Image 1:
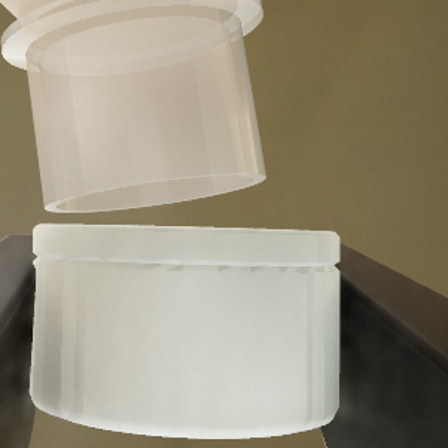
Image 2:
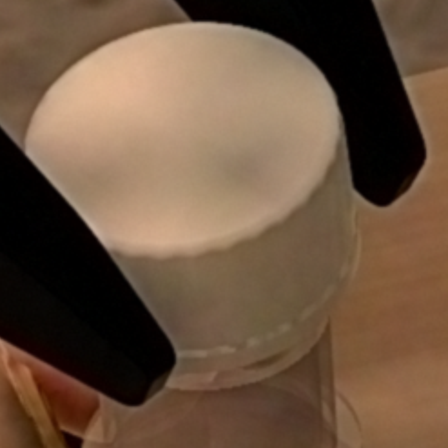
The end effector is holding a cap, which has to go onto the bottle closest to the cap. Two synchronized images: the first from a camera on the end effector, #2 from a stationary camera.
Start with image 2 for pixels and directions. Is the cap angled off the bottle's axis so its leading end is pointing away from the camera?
Yes

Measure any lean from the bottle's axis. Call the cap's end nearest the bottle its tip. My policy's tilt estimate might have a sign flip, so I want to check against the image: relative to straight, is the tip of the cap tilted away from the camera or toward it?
The tip is tilted away from the camera.

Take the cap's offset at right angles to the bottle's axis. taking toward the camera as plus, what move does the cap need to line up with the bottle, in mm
+3.7 mm

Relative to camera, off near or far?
Far

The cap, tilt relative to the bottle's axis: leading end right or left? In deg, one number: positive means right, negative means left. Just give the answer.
3.8

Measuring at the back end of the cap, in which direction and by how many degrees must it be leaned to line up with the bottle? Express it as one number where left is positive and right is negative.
-3.8°

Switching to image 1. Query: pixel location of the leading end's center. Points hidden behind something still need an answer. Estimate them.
[183, 228]

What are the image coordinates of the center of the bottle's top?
[154, 195]

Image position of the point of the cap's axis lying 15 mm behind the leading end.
[181, 369]

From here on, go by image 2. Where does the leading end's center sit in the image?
[204, 257]

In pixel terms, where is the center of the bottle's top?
[209, 311]

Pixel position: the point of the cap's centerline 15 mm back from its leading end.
[185, 157]

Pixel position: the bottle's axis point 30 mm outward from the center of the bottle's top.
[187, 75]

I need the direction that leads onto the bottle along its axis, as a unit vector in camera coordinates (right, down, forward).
[0.11, 0.77, 0.62]

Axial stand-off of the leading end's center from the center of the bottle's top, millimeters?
4.3 mm

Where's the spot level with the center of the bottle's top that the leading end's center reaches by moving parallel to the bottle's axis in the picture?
[207, 289]

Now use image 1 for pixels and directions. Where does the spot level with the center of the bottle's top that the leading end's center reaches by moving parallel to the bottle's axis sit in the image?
[177, 189]

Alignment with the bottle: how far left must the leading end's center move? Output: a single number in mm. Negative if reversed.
2.6

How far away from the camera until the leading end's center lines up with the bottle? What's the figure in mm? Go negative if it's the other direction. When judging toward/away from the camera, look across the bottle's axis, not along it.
2.6

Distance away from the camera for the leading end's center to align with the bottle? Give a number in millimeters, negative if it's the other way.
2.6
